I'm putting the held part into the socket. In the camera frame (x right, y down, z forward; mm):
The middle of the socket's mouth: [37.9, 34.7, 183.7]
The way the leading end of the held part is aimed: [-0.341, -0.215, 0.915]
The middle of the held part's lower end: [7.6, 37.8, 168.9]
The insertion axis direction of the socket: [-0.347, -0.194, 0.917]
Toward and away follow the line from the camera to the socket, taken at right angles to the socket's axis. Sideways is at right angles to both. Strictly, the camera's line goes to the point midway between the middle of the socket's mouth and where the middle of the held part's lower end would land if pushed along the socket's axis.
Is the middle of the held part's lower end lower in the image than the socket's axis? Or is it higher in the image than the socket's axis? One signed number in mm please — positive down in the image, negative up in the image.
+23
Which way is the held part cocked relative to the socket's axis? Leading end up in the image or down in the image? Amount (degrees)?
up, 1°
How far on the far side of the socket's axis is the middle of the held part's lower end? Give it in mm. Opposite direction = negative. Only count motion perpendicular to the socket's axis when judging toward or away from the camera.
-25
